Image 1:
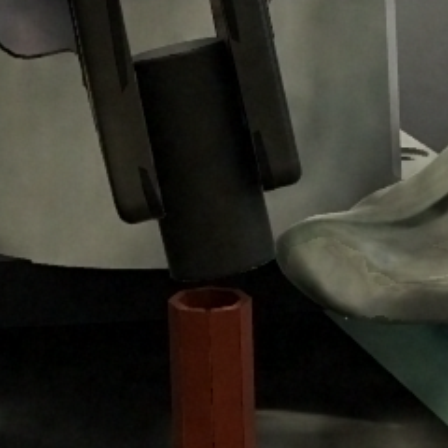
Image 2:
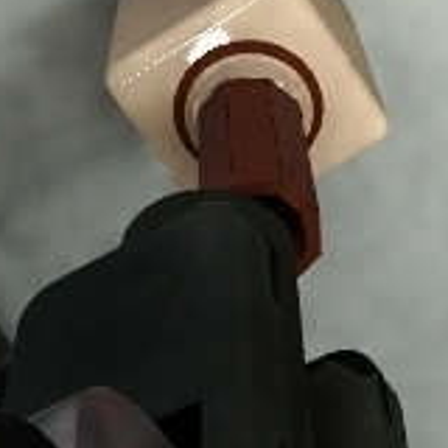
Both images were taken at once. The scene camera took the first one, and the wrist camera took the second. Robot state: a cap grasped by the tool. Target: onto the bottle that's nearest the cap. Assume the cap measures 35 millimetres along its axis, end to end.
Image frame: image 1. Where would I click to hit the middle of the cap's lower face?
(224, 265)
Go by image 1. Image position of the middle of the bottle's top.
(209, 299)
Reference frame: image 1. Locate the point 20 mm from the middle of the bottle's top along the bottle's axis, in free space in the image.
(205, 172)
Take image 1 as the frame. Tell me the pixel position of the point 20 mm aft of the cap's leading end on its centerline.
(195, 141)
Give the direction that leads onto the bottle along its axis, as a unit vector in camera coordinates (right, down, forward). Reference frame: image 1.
[0.04, 0.97, 0.22]
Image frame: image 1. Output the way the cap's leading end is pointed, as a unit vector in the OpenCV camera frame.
[0.22, 0.97, 0.11]
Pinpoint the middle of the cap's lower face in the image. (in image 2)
(206, 255)
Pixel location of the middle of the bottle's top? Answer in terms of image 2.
(260, 236)
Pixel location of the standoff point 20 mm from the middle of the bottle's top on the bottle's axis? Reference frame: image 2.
(270, 349)
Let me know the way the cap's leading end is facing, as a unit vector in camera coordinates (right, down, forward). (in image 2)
[0.04, -0.56, 0.83]
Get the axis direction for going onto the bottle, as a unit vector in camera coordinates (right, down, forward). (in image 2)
[0.04, -0.37, 0.93]
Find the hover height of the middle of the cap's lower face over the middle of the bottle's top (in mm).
3.8
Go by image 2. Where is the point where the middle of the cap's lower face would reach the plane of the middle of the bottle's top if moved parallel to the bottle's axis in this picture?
(206, 236)
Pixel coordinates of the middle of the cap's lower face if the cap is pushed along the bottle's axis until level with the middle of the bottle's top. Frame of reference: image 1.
(224, 289)
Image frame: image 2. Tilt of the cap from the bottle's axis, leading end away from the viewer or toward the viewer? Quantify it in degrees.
12° toward
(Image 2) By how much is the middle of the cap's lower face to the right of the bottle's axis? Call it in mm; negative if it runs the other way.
-5.3
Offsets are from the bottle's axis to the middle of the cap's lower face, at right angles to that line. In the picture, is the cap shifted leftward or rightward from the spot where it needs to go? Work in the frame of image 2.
It's shifted leftward.
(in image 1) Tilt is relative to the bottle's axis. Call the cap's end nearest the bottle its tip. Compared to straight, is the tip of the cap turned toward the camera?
Yes
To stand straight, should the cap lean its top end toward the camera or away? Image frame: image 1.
toward
